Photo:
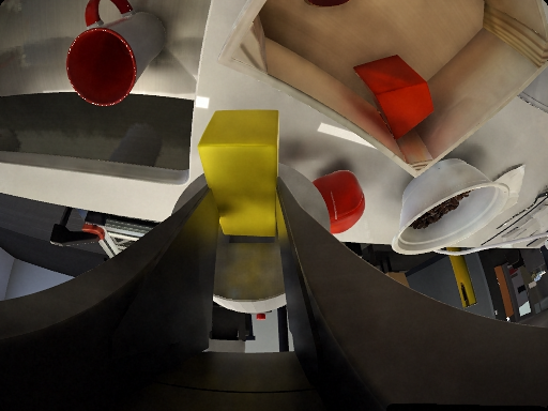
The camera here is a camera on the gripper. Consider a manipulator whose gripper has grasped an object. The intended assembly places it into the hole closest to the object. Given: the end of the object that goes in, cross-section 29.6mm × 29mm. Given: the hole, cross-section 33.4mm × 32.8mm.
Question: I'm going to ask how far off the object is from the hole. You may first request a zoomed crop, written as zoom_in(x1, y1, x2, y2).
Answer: zoom_in(150, 90, 340, 280)
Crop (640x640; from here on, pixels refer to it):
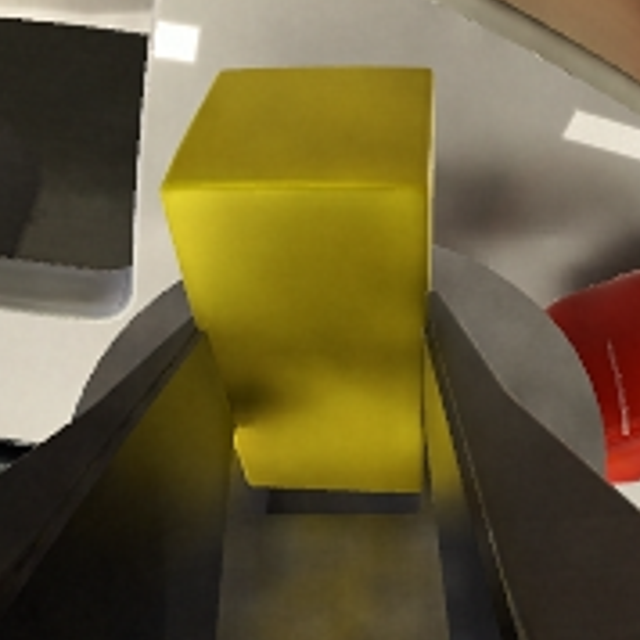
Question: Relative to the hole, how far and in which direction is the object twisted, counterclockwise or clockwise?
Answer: It's twisted 4° clockwise.
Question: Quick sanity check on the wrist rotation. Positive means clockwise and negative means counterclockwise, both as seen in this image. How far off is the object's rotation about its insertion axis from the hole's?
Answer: 4°
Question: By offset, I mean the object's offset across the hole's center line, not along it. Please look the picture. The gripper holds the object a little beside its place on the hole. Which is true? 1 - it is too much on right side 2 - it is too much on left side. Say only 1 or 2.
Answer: 1
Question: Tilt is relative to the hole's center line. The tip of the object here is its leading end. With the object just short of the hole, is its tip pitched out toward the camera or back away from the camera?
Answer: Out toward the camera
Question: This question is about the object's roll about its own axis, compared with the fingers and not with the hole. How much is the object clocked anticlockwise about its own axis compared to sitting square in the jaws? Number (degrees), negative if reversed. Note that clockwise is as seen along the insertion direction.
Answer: -5
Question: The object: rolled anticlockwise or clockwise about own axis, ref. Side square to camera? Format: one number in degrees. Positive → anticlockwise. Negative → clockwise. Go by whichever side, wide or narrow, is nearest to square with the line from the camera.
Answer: -13
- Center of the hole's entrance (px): (326, 429)
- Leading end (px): (343, 420)
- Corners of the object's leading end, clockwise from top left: (274, 355), (429, 358), (423, 495), (248, 488)
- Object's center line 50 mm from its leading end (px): (311, 183)
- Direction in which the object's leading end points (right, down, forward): [0.01, 0.62, 0.78]
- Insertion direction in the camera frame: [0.00, 0.56, 0.83]
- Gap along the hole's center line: 2.6 mm
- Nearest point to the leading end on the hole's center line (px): (325, 422)
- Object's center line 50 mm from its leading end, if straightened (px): (313, 205)
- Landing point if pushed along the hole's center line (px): (344, 428)
